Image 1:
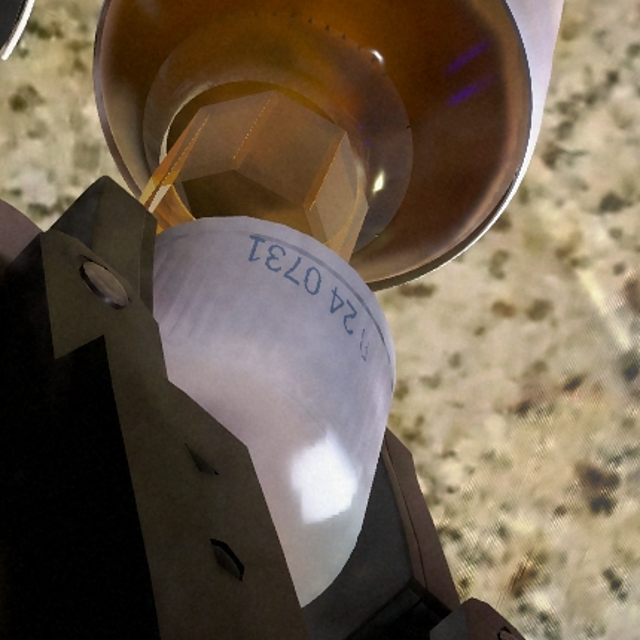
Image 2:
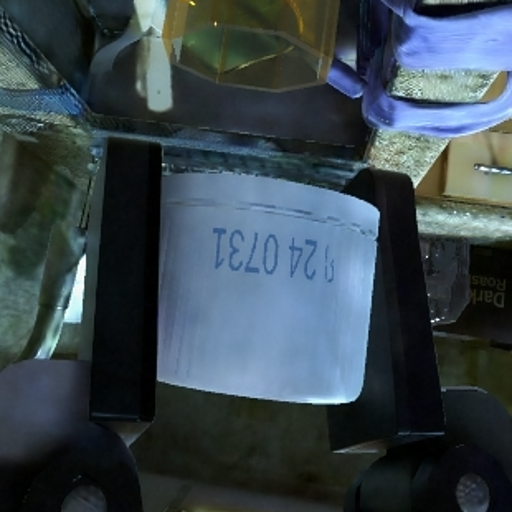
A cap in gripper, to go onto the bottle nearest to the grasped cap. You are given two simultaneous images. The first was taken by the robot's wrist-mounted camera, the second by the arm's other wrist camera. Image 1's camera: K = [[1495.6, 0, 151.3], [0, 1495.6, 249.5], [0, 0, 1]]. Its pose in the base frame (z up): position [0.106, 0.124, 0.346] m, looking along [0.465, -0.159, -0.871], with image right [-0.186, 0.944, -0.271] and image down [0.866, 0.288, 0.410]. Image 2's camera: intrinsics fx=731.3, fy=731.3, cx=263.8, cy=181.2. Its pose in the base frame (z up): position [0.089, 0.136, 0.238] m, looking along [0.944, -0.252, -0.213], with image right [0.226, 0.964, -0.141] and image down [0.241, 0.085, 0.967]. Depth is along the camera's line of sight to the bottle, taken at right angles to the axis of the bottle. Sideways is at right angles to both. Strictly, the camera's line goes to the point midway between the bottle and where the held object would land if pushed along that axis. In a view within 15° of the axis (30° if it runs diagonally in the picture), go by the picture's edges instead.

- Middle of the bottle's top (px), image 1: [226, 263]
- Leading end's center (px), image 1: [242, 355]
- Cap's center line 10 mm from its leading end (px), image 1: [219, 408]
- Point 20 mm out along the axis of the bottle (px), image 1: [180, 347]
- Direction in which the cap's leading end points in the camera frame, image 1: [0.27, -0.43, 0.86]
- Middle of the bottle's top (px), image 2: [247, 61]
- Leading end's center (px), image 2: [266, 199]
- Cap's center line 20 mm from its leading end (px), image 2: [247, 349]
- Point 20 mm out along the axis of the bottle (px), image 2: [226, 195]
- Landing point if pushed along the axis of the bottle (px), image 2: [286, 59]
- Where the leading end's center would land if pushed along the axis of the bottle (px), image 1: [282, 269]
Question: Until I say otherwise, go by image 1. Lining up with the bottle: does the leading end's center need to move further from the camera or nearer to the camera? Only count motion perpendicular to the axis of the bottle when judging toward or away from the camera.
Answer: Further
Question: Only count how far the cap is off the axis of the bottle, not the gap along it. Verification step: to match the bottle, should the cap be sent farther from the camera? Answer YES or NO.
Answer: YES
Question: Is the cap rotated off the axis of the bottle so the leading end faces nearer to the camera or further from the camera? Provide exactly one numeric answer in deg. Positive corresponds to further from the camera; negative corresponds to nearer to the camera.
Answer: -1
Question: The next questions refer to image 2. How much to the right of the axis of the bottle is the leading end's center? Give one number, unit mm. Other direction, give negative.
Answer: 6
